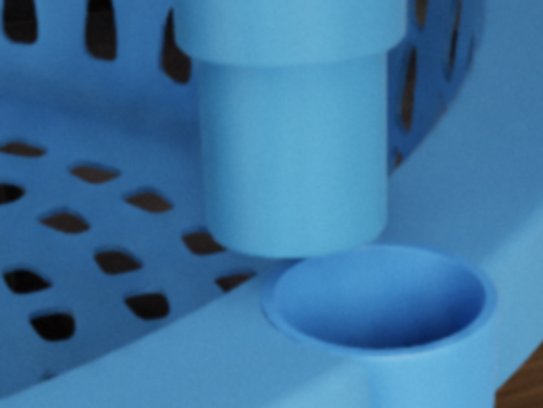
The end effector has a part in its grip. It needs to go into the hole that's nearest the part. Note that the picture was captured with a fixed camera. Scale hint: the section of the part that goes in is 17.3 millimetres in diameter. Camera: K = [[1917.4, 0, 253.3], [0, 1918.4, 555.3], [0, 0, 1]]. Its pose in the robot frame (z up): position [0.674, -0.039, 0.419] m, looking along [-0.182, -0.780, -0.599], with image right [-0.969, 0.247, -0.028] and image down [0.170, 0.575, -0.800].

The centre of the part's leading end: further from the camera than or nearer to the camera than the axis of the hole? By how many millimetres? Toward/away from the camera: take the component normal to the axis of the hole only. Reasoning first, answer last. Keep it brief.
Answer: Lower end at x=297, y=229, hole at x=378, y=295
Gap along the axis ≈ 3.3 mm
Pushed straight in, it lands at x=297, y=260
Its miss has a component of 35.5 px further from the camera
Scale that way ≈ 5.06 px/mm
Offset = 35.5 / 5.06 = 7.0 mm
Final answer: Further, 7.0 mm
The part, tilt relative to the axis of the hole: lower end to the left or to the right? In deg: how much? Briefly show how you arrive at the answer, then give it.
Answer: Lower end at x=297, y=229
10 mm back along its center line: x=293, y=126
If it were straight, that would be at x=295, y=132
The difference has a component of 2.4 px to the left
At about 10.72 px/mm, that's 2.4 / 10.72 = 0.2 mm
Its rear end leans asin(0.2 / 10) = 1° that way, so its lower end points to the right
Final answer: Right, 1°
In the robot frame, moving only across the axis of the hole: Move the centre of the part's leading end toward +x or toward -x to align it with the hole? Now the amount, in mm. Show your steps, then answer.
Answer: Move to the right ≈ 7.7 mm, along [-0.96, 0.28, 0.00]
Move further from the camera ≈ -7.0 mm, along [-0.28, -0.96, 0.00]
x: 7.7 × -0.96 + -7.0 × -0.28 = -5.4 mm
Final answer: -x, 5.4 mm
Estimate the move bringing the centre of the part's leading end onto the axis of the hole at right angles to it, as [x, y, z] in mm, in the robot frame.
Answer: [-5.5, 8.9, 0.0]
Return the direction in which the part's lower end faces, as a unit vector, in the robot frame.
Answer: [0.02, 0.15, -0.99]
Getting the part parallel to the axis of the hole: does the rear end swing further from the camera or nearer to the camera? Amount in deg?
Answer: Nearer, 8°
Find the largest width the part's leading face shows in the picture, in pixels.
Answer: 179 px
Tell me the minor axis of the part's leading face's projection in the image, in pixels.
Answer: 59 px
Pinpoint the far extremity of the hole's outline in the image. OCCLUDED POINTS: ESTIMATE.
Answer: x=377, y=246
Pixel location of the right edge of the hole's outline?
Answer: x=483, y=294
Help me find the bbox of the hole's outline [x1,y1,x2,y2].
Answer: [276, 246, 483, 348]
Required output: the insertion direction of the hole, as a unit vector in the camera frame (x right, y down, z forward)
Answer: [0.03, 0.80, 0.60]
